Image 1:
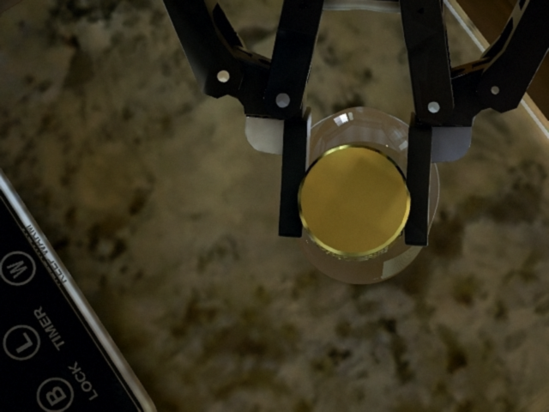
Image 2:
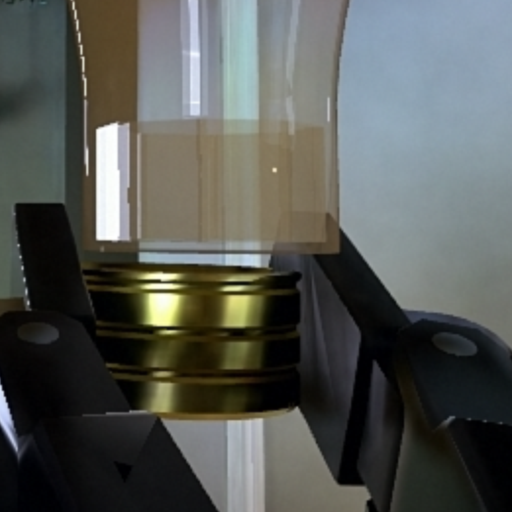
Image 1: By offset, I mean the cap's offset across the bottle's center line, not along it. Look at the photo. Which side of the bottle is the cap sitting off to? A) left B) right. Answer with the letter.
A
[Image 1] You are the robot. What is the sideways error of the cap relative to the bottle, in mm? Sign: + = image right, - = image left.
-1.9 mm
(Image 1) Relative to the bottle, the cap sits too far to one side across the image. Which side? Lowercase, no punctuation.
left
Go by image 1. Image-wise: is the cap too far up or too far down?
Too far down
